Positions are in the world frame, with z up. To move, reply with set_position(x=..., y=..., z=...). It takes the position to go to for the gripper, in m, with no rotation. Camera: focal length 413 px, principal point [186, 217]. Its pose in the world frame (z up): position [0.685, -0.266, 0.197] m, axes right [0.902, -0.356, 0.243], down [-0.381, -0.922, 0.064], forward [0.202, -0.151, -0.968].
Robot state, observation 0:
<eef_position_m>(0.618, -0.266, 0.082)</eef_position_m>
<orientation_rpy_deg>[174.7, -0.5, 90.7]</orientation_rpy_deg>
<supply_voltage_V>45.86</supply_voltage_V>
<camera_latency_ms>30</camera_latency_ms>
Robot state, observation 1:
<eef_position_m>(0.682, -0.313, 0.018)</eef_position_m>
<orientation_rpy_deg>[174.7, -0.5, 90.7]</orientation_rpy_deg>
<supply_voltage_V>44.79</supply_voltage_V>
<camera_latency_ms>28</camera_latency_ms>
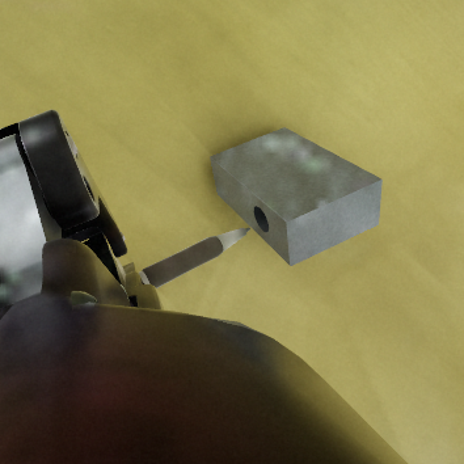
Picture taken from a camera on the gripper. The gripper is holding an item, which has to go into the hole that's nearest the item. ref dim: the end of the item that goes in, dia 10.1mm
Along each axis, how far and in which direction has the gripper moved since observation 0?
(0.064, -0.047, -0.064)

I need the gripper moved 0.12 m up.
set_position(x=0.682, y=-0.313, z=0.138)
